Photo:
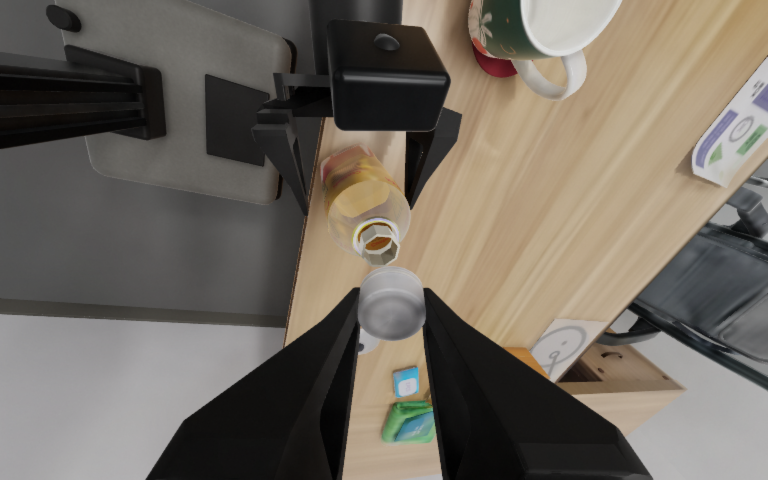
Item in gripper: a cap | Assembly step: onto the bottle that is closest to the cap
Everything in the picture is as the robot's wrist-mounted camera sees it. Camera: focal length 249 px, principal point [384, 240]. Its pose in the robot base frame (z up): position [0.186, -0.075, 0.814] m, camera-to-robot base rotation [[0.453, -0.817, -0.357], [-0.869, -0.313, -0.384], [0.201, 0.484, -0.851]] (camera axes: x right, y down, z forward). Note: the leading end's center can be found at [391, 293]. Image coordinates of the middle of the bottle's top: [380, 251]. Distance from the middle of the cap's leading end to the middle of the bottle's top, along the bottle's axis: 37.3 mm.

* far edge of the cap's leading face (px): [399, 316]
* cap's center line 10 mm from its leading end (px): [391, 308]
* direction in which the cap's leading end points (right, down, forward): [0.02, -0.46, 0.89]
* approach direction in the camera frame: [-0.20, -0.48, 0.85]
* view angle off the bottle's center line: 33.8°
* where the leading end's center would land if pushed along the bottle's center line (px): [377, 251]
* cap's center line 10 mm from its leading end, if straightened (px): [396, 308]
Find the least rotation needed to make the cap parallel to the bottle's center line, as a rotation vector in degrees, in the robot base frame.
[12, 4, 0]
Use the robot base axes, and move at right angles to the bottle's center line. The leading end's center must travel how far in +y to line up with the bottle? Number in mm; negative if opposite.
-2.2
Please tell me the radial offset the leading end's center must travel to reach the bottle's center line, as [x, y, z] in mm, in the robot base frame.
[0.8, -2.2, 0.0]
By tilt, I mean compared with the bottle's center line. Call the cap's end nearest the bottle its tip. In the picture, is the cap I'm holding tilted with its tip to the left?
No
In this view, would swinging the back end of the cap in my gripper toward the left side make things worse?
Yes
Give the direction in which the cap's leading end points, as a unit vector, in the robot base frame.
[0.06, -0.21, -0.98]
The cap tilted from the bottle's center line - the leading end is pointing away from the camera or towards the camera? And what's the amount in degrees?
5.9° away
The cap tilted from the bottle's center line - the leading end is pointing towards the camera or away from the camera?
away
